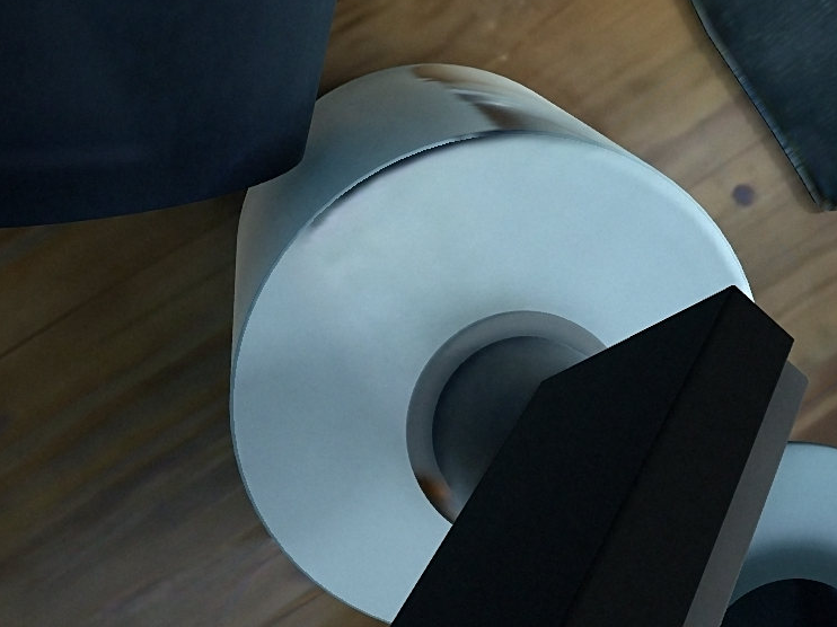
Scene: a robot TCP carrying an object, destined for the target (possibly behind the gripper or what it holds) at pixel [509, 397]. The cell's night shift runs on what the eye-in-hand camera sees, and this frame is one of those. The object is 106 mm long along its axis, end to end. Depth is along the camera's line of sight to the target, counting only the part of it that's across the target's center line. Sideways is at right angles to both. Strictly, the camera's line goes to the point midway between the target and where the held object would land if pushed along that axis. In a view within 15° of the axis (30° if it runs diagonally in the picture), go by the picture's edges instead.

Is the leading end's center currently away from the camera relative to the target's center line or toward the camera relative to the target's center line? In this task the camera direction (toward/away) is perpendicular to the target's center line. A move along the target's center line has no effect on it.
toward
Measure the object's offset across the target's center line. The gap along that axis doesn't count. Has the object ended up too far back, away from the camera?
No
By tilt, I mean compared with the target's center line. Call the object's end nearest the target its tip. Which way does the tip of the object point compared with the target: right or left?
Left
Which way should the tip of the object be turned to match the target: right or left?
Right
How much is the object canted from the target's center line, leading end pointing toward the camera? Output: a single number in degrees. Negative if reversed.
-11
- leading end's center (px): [520, 425]
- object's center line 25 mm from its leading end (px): [555, 458]
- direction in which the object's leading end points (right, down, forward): [-0.23, -0.01, 0.97]
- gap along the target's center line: 25 mm
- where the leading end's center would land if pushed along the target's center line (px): [495, 372]
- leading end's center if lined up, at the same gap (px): [535, 452]
